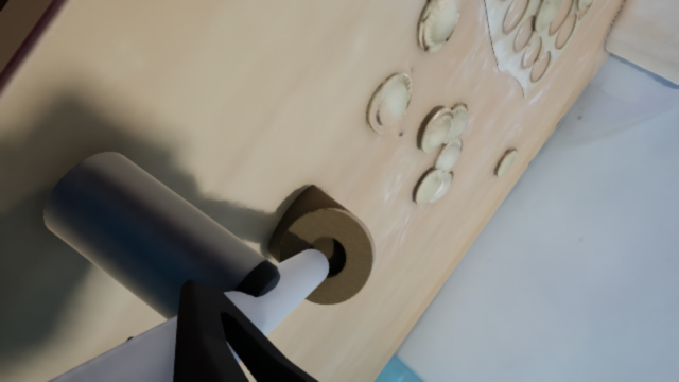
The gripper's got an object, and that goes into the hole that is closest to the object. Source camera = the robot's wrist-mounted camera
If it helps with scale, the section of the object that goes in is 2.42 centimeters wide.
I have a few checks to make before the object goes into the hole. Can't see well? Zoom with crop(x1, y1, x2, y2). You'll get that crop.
crop(230, 220, 360, 350)
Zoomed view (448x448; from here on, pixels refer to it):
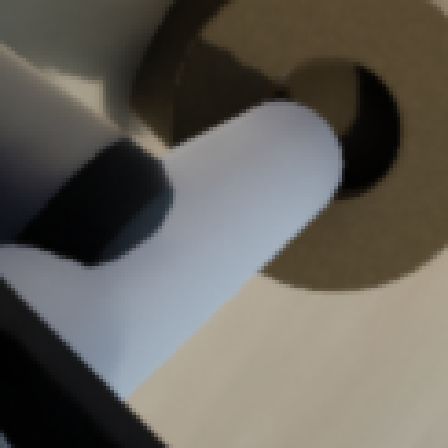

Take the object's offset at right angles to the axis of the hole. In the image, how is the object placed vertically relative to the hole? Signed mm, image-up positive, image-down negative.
-6.3 mm

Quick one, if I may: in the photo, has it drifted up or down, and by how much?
Down, 6.3 mm

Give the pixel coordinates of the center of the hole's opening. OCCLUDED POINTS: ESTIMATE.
x=329, y=129

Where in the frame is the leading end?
x=281, y=162

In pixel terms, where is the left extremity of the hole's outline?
x=257, y=127

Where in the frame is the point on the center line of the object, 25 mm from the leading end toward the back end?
x=252, y=183

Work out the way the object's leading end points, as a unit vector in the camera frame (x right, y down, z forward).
[0.15, 0.01, 0.99]

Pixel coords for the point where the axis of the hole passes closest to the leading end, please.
x=326, y=131

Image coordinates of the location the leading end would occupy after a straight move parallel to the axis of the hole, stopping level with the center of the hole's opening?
x=284, y=159
